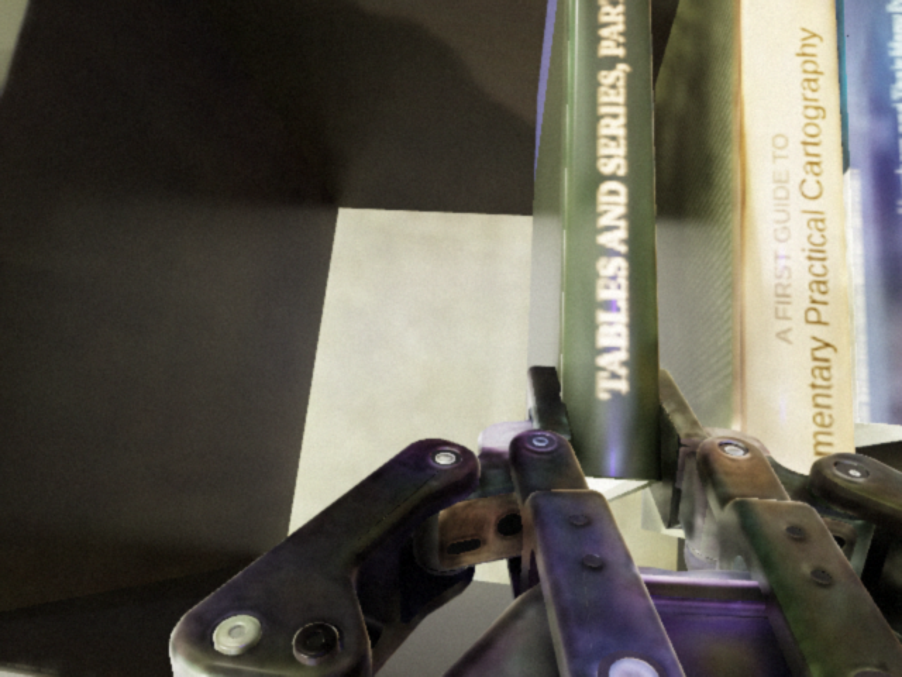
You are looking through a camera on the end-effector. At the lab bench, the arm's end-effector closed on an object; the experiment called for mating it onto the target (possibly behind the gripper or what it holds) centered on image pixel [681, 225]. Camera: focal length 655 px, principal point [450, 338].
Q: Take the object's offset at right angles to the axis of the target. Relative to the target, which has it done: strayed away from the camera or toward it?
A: toward
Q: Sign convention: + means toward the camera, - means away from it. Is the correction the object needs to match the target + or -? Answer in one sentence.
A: The correction is -.
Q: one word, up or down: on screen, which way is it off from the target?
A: up
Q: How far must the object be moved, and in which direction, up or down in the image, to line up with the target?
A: 8.4 mm down
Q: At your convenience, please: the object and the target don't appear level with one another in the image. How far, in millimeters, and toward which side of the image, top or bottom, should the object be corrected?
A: Toward the bottom, 8.4 mm
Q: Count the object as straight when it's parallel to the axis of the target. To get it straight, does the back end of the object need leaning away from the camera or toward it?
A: Away from the camera
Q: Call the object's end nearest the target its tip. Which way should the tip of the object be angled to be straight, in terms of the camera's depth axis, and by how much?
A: Toward the camera, 4°
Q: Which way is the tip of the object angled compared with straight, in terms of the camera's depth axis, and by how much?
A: Away from the camera, 4°
